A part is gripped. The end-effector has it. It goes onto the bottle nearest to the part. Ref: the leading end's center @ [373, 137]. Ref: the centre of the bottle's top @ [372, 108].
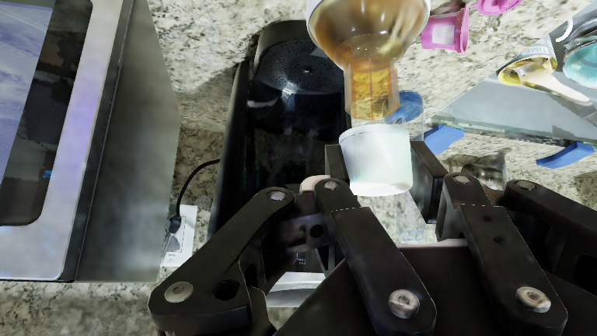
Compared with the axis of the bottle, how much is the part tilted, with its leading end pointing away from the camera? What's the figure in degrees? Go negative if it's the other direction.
-1
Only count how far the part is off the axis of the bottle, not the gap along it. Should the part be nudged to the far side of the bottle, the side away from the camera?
Yes
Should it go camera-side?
No.
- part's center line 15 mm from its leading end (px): [374, 168]
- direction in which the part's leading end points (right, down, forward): [0.03, -0.95, 0.30]
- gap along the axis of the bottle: 19.0 mm
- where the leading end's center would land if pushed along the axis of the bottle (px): [371, 100]
